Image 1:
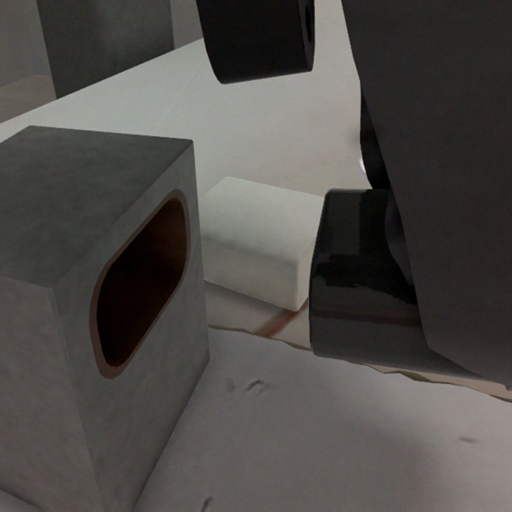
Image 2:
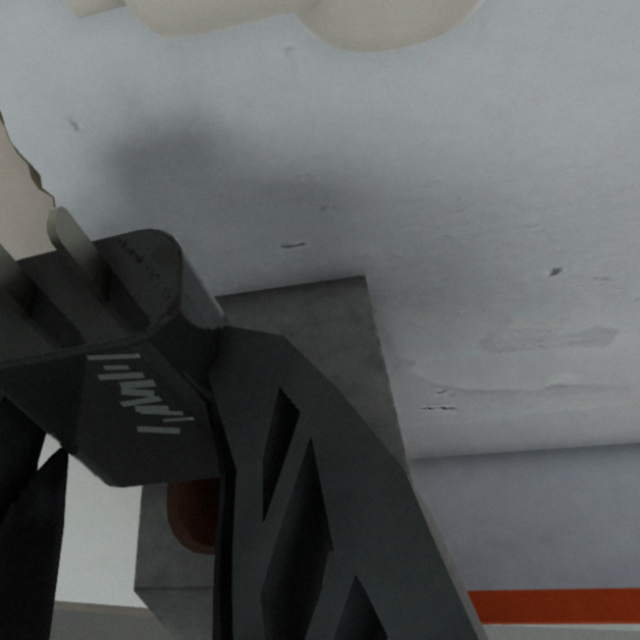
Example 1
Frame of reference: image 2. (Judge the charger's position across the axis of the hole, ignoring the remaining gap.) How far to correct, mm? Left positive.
-9.8 mm
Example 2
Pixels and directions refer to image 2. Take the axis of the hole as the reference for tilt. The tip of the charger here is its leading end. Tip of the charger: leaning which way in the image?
Right
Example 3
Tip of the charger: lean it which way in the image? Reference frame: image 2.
Left
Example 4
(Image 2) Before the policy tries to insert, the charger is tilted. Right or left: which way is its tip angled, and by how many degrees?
Right, 6 degrees
